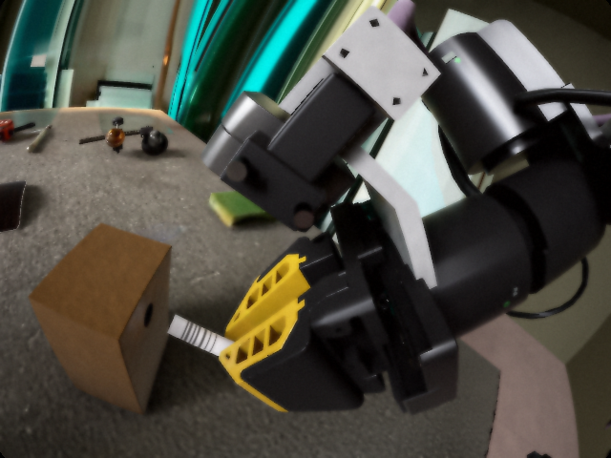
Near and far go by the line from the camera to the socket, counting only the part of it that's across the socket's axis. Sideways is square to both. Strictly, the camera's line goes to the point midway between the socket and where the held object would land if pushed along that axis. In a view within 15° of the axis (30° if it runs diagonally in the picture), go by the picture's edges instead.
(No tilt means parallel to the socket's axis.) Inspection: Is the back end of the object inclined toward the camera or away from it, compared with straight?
The back end is inclined 9.6° away from the camera.

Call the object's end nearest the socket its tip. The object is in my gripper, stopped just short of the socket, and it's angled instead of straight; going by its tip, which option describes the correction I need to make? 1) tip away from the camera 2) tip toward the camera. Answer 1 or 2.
1

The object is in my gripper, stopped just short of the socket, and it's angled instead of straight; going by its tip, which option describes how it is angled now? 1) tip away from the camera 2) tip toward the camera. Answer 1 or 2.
2

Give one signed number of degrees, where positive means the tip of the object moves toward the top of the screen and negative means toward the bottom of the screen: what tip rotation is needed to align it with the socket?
-10.8
